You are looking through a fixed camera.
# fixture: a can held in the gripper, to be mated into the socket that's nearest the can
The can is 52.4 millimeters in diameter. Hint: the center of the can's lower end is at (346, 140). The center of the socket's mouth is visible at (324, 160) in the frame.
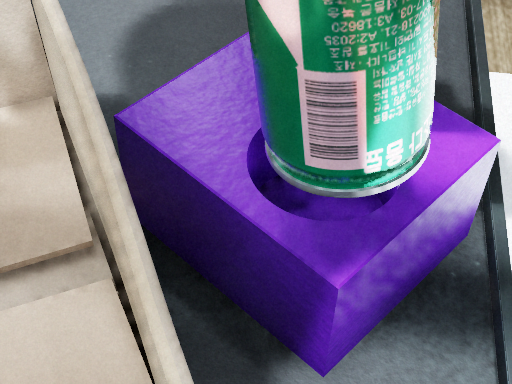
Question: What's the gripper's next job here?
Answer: Swing the can's upper end 8 degrees right and 3 degrees closer to the camera, pivoting on its lower end. Move the can 6.3 mm left and 15.5 mm farther from the camera. Then guide it straight in.
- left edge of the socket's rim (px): (247, 150)
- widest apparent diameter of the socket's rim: 157 px
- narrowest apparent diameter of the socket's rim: 113 px
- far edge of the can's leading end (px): (353, 90)
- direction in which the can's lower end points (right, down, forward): [0.10, 0.71, 0.70]
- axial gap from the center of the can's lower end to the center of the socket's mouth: 26.4 mm
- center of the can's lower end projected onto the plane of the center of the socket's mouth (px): (338, 195)
